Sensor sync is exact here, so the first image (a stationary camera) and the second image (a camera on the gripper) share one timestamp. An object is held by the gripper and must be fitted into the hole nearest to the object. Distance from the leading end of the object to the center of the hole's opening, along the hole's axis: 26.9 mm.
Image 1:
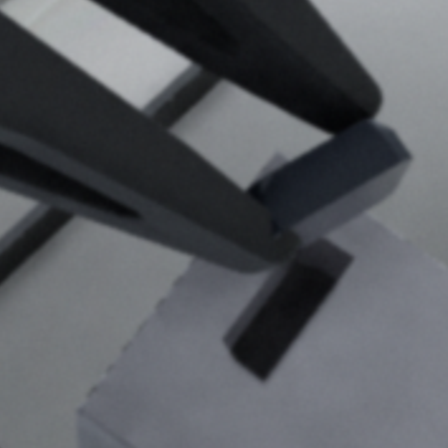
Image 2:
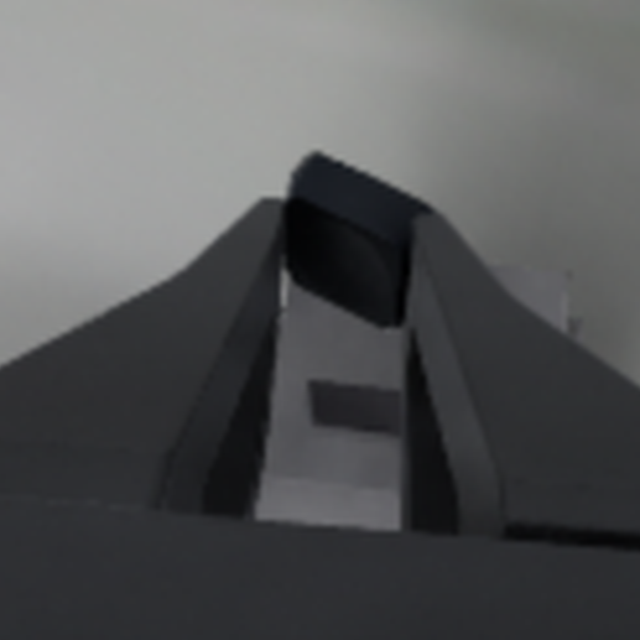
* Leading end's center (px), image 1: [308, 212]
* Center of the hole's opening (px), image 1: [286, 302]
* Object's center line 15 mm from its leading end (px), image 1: [323, 179]
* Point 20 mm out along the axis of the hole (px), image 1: [297, 248]
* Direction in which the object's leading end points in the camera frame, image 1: [-0.11, 0.34, 0.93]
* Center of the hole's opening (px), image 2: [372, 409]
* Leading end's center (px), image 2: [350, 297]
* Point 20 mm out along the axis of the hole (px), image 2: [367, 327]
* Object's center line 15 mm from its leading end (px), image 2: [356, 214]
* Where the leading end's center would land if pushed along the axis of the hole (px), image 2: [358, 410]
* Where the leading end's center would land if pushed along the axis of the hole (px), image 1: [292, 288]
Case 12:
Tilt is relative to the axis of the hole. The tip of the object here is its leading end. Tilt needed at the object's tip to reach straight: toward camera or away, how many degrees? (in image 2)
Away, 4°
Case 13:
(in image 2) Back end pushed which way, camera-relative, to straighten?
Toward the camera.
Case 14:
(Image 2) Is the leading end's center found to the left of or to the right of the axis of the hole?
Left
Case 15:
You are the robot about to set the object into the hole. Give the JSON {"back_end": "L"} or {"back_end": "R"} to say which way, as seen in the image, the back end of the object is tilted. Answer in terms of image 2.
{"back_end": "R"}
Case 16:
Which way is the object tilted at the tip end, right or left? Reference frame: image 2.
Left
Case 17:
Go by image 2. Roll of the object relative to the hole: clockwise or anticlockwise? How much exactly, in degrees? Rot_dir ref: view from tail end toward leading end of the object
Clockwise, 23°
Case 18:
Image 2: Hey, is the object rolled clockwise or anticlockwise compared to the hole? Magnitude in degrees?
Clockwise, 23°
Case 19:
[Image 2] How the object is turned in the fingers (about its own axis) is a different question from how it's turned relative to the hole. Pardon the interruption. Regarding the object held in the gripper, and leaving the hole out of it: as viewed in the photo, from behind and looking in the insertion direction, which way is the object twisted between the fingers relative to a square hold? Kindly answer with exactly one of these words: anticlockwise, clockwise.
clockwise
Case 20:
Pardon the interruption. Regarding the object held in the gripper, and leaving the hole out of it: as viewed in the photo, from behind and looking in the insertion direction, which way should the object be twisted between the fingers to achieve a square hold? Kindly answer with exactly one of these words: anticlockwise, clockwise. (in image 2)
anticlockwise
